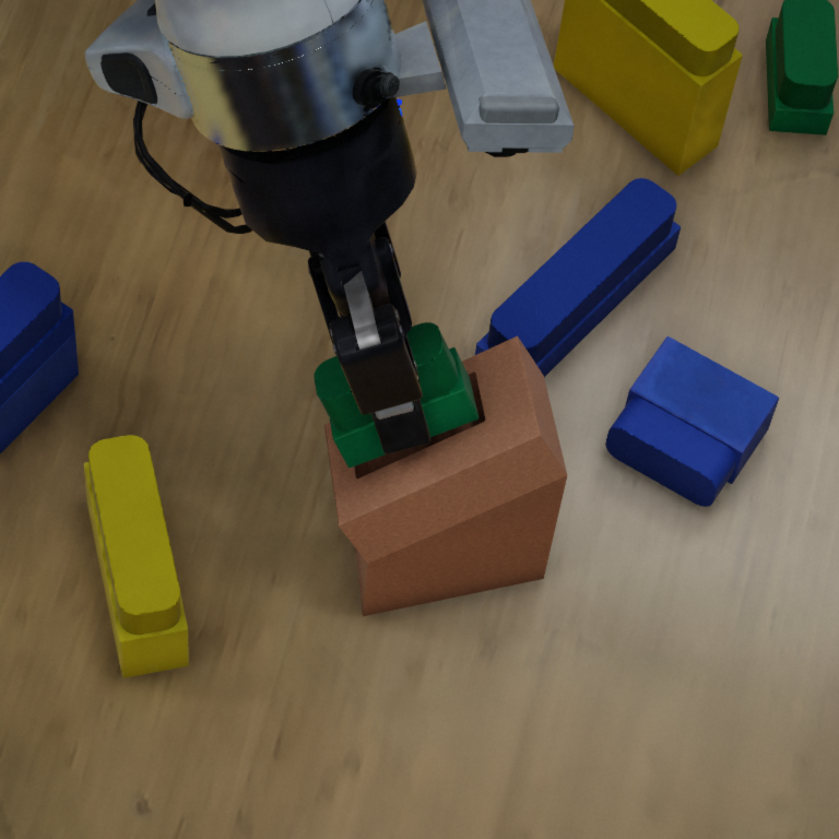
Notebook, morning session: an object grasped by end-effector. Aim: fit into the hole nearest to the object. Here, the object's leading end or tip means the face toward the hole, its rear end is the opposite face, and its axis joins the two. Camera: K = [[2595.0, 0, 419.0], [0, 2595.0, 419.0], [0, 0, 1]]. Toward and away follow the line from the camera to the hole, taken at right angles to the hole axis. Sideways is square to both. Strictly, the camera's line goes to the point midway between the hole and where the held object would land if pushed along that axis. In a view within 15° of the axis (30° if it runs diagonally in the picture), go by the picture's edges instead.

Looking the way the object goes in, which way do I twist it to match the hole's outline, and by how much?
Clockwise, 1.9°
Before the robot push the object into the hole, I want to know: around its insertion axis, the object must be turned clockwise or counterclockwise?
Clockwise
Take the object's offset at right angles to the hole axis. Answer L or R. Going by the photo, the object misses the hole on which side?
L
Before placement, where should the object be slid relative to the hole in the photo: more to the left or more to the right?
It should be slid more to the right.
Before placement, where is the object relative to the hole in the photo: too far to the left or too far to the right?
It's too far to the left.
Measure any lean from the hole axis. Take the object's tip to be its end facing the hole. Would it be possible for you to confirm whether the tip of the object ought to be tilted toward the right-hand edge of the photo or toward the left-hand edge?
It ought to be tilted toward the right-hand edge.
